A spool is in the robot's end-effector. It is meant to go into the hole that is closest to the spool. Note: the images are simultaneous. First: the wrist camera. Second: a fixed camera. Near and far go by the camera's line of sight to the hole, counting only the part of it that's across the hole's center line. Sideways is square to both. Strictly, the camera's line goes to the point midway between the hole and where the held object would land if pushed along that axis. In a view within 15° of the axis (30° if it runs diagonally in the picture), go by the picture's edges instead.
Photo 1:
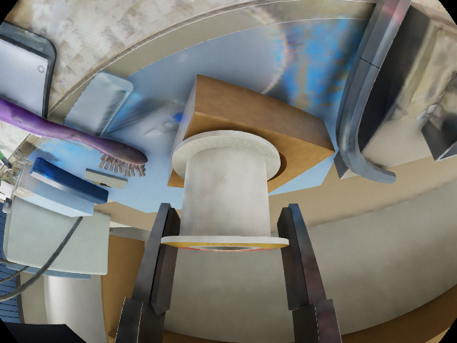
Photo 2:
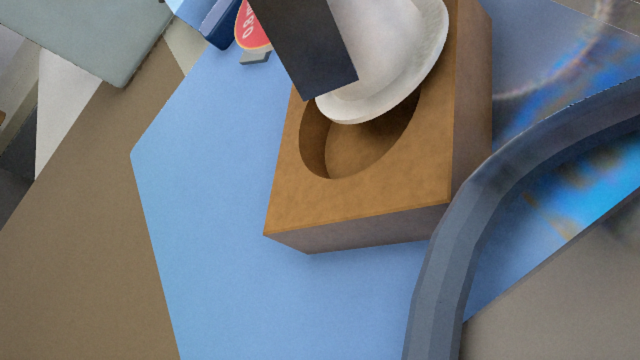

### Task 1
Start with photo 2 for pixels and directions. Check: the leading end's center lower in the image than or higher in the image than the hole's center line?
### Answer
Higher

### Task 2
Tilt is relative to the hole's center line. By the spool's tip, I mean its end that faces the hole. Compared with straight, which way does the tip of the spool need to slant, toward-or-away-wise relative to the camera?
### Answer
Away from the camera

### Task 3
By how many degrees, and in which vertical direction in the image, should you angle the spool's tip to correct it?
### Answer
2.7° up

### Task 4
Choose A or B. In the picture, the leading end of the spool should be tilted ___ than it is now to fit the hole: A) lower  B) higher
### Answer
B
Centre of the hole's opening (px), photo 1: (241, 171)
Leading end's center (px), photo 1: (226, 164)
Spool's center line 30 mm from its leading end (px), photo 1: (225, 229)
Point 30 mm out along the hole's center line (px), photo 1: (246, 226)
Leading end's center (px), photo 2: (378, 56)
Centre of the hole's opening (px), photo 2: (354, 107)
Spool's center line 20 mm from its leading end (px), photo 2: (337, 15)
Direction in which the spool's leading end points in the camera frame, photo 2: [0.66, 0.45, 0.60]
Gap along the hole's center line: 3 mm
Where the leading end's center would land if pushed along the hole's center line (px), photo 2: (384, 62)
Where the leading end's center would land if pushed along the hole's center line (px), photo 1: (225, 158)
